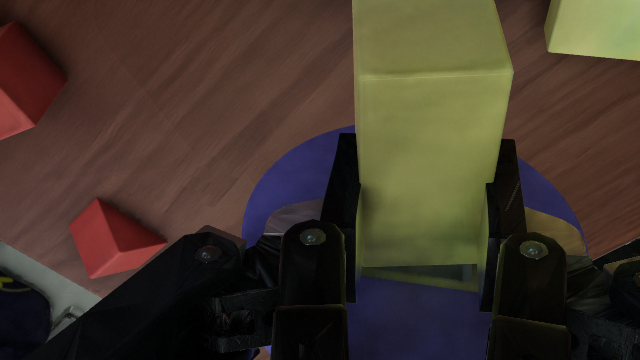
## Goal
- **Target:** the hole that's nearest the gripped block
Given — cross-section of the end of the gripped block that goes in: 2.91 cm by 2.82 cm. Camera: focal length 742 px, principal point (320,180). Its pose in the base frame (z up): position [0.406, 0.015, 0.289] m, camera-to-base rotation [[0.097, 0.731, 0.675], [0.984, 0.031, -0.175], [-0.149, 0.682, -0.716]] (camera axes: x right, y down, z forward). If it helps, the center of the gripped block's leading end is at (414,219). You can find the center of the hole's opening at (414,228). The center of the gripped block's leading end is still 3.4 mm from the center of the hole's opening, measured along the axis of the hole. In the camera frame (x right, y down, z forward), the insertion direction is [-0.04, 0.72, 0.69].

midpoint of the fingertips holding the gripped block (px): (424,168)
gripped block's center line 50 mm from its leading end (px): (425,65)
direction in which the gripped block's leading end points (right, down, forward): [0.05, 0.66, 0.75]
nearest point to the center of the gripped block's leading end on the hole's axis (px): (416,219)
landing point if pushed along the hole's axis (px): (412,228)

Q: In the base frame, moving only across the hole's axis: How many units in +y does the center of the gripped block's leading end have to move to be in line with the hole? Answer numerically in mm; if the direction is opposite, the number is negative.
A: 0.4

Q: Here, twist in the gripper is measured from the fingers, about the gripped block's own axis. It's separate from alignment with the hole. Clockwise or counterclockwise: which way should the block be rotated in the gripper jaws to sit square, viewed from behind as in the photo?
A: Clockwise

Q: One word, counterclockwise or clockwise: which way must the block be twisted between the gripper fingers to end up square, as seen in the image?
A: clockwise

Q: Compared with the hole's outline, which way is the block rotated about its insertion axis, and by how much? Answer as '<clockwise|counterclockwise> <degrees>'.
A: counterclockwise 8.7

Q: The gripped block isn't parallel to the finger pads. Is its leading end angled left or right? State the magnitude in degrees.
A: left, 0.8°

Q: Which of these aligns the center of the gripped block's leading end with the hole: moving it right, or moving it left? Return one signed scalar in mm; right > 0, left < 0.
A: 0.4

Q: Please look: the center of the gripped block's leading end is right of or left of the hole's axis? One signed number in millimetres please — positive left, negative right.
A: 0.4

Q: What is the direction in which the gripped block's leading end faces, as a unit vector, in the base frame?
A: [0.99, -0.06, -0.09]

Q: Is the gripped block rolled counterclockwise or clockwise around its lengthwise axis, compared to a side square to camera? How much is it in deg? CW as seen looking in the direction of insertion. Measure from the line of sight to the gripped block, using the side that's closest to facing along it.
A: counterclockwise, 8.3°

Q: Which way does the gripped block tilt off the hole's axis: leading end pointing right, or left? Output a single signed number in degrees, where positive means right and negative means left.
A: 4.0

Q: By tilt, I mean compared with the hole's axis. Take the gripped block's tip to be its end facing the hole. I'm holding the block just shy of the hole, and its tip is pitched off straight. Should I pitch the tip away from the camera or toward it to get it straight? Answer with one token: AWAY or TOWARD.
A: TOWARD

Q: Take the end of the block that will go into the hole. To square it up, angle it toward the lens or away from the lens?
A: Toward the lens

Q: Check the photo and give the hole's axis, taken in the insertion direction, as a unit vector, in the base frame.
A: [0.99, -0.14, 0.00]
